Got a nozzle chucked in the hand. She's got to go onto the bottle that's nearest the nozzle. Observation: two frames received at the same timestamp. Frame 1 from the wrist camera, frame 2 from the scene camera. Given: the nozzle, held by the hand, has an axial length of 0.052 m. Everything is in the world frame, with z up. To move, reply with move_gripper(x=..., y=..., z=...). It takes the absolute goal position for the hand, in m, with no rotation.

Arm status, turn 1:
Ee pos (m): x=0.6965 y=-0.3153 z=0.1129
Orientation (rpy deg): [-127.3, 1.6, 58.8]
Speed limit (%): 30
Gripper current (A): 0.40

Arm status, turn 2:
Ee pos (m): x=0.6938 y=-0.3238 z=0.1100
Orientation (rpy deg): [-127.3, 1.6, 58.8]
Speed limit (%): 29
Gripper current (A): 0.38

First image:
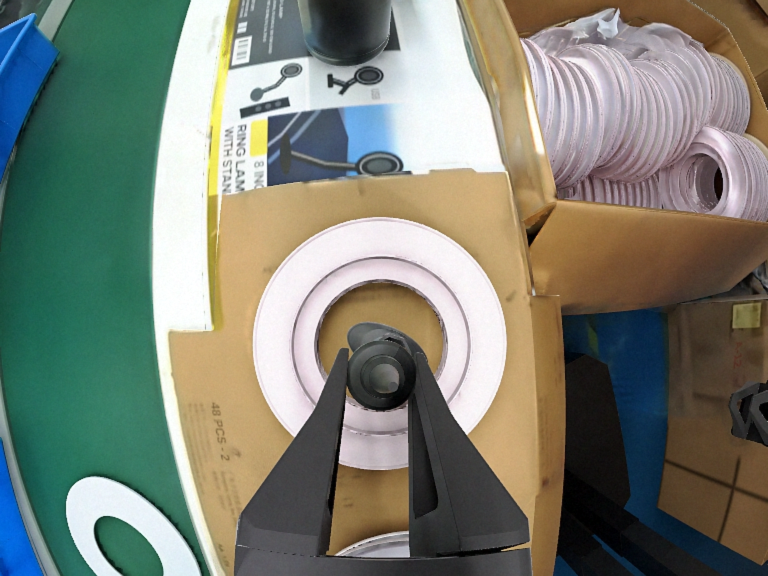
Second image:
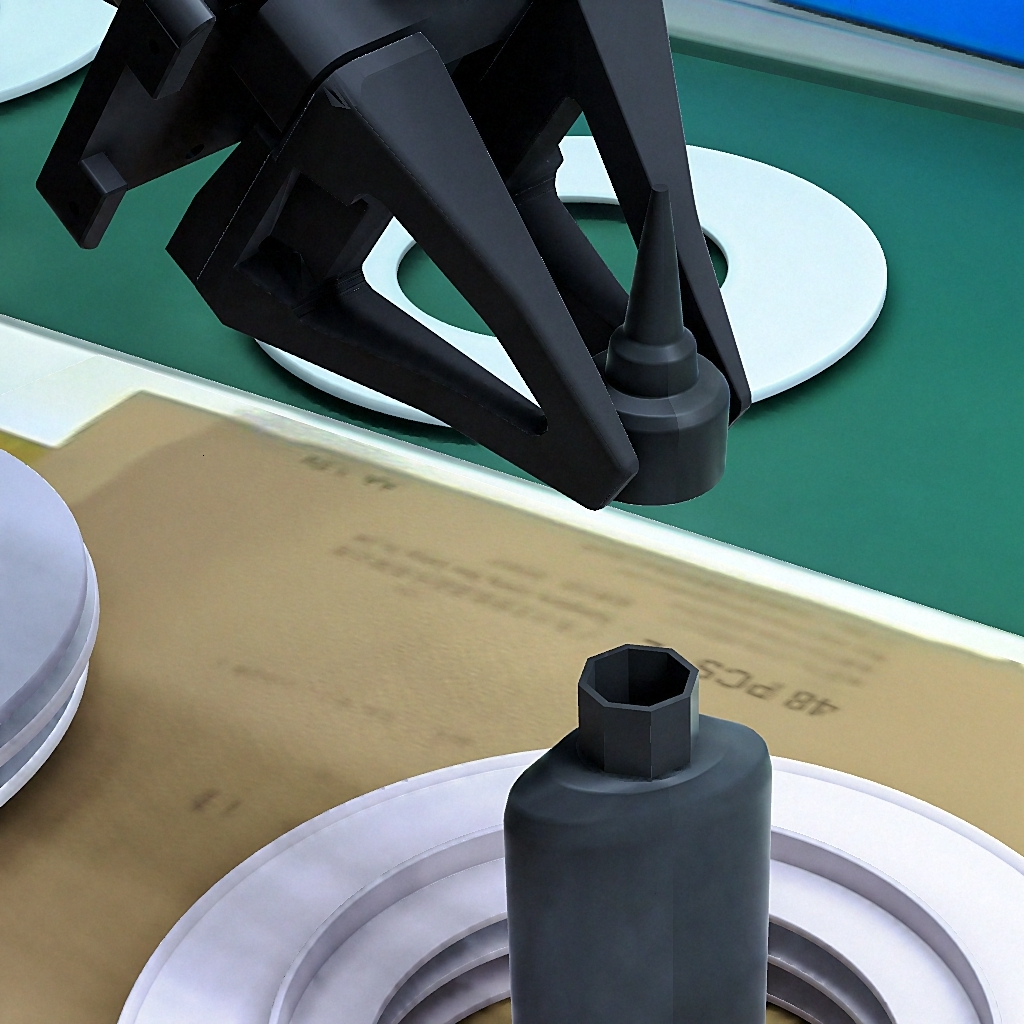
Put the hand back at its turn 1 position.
move_gripper(x=0.6965, y=-0.3153, z=0.1129)
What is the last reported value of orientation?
[-127.3, 1.6, 58.8]
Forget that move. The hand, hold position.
move_gripper(x=0.6938, y=-0.3238, z=0.1100)
